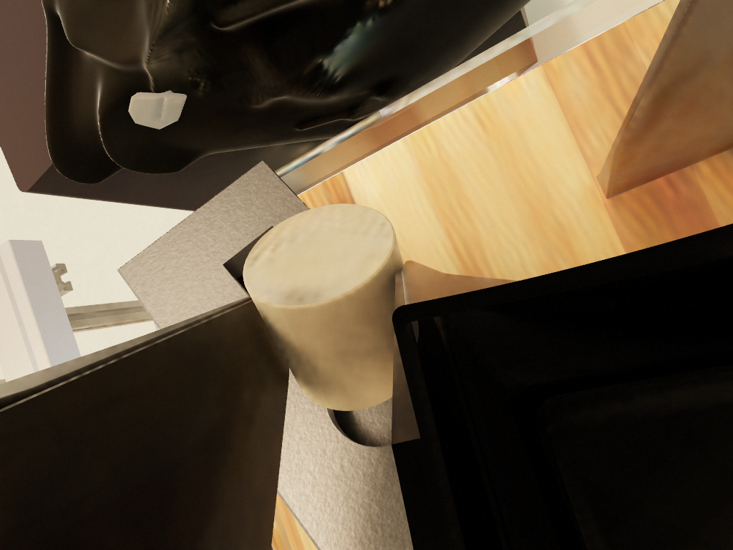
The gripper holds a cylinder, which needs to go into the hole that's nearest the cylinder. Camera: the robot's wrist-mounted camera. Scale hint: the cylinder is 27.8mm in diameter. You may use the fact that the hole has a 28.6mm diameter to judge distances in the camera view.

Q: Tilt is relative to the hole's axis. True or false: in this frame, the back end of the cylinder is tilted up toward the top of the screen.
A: True
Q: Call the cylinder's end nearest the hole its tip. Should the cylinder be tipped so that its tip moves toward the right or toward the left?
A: Its tip should move toward the left.
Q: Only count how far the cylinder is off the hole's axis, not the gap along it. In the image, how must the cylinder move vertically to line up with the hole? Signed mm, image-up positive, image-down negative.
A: -3 mm
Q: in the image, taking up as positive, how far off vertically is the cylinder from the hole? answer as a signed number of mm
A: +3 mm
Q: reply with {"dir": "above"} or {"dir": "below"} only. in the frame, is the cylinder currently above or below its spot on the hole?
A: {"dir": "above"}
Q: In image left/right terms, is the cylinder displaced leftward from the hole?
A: Yes
